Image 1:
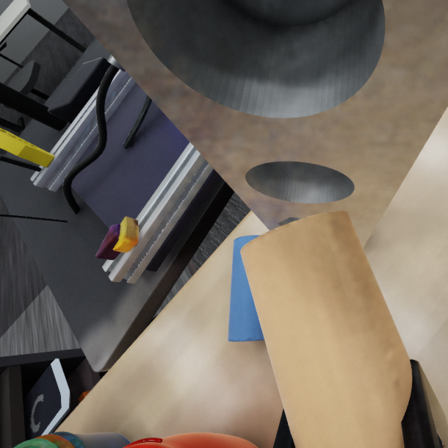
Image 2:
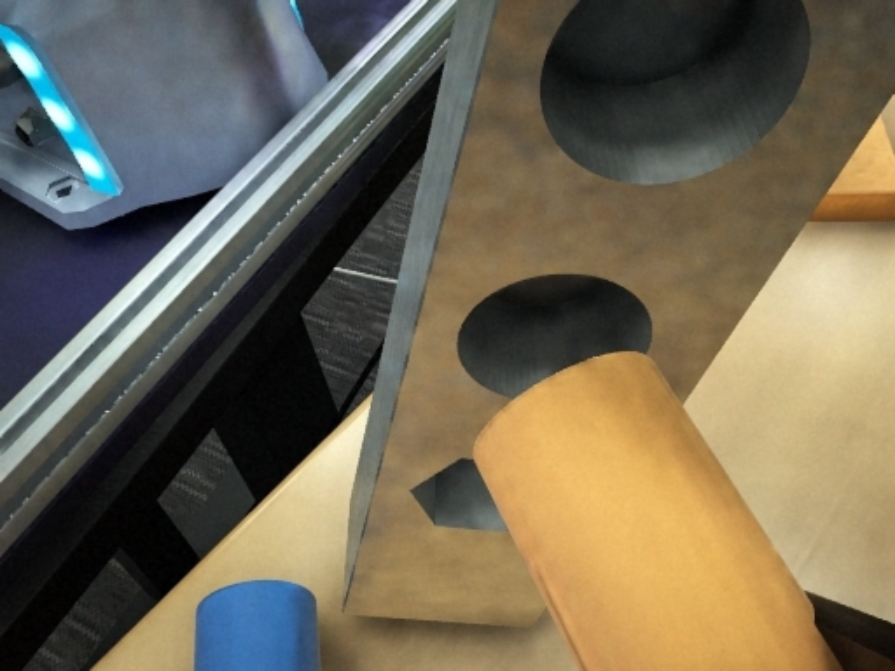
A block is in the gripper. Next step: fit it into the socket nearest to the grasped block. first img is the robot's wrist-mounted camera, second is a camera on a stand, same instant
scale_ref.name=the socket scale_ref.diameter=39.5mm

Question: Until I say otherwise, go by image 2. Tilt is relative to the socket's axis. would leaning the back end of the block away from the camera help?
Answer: no
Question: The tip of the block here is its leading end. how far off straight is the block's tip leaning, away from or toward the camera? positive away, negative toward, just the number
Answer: -14°
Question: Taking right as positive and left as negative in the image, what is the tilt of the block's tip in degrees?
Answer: -22°
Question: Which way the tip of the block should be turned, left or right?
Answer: It should be turned to the right.
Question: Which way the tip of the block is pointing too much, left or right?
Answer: It points too much to the left.
